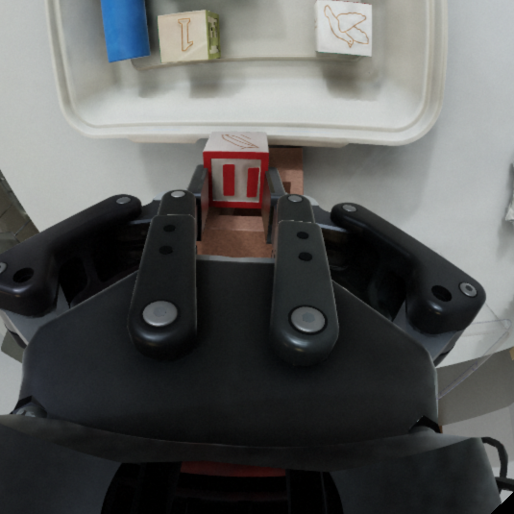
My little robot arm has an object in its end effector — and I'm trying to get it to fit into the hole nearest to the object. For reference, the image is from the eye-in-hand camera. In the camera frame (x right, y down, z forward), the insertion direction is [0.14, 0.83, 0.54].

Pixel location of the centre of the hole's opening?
(257, 197)
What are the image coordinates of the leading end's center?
(237, 192)
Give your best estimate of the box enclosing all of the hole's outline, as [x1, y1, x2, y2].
[219, 181, 290, 217]
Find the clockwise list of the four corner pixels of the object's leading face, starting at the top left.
(213, 179), (264, 181), (265, 209), (206, 206)
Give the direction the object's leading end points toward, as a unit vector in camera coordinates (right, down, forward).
[0.04, 0.85, 0.53]
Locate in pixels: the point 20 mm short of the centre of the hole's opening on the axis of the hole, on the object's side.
(255, 164)
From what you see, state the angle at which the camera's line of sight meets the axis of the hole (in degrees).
57.6°
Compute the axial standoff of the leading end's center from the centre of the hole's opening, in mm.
4 mm
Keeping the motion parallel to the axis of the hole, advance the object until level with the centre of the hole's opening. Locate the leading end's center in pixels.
(238, 198)
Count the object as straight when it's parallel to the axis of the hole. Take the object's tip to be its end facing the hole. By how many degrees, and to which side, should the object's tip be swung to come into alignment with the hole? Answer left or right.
5.8 degrees, right
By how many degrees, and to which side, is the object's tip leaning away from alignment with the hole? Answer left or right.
5.8 degrees, left
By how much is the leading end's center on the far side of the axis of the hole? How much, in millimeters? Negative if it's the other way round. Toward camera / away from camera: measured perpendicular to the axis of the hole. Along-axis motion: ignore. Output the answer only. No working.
0
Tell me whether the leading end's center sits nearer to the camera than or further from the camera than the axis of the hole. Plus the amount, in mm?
0 mm
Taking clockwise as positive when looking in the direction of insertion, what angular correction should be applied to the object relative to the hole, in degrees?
7.6°
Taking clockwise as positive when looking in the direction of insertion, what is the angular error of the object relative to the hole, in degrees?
-7.6°
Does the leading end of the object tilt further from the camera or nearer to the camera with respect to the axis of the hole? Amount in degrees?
Nearer, 1.3°
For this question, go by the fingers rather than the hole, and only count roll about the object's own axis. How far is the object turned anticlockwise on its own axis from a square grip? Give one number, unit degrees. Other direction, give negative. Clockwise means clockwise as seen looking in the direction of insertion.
-2.8
